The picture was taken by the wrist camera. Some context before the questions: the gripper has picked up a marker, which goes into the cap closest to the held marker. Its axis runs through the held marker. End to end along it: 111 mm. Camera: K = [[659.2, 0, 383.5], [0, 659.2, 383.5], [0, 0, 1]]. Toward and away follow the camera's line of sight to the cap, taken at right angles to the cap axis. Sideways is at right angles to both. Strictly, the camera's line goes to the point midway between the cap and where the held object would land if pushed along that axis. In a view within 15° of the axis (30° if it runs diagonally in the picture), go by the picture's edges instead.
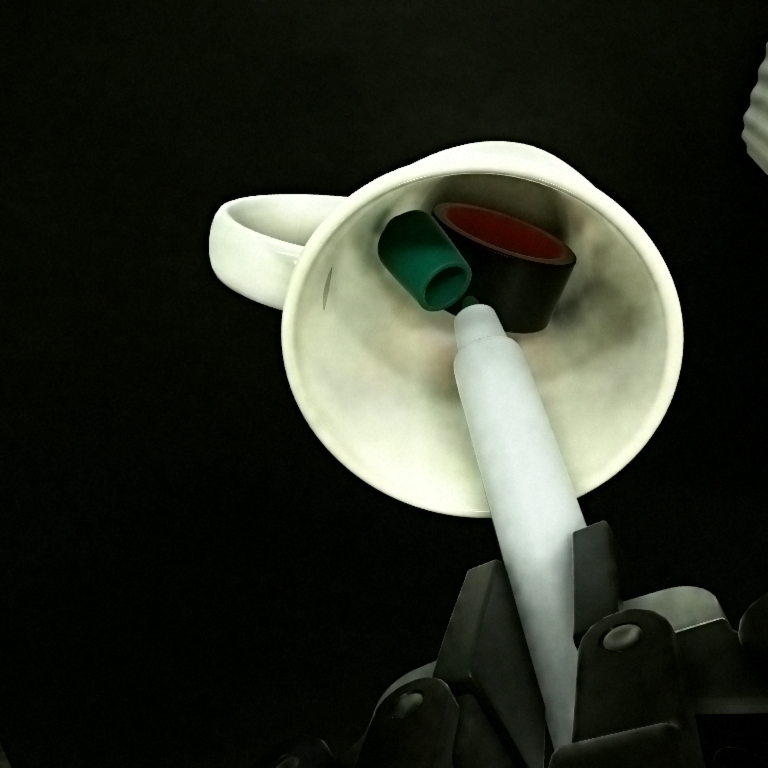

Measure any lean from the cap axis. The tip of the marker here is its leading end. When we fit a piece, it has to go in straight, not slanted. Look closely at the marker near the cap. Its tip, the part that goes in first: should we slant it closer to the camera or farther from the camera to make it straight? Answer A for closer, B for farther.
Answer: A
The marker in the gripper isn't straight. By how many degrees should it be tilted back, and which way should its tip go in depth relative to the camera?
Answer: 10°, tip toward the camera
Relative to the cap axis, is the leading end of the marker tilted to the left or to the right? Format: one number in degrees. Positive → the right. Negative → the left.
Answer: 15
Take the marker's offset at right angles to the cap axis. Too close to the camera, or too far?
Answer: Too far.
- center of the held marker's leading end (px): (468, 299)
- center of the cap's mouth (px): (446, 287)
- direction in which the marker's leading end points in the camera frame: [-0.14, -0.77, 0.62]
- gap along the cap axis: 3 mm
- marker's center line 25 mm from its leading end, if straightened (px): (520, 364)
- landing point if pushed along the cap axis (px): (462, 291)
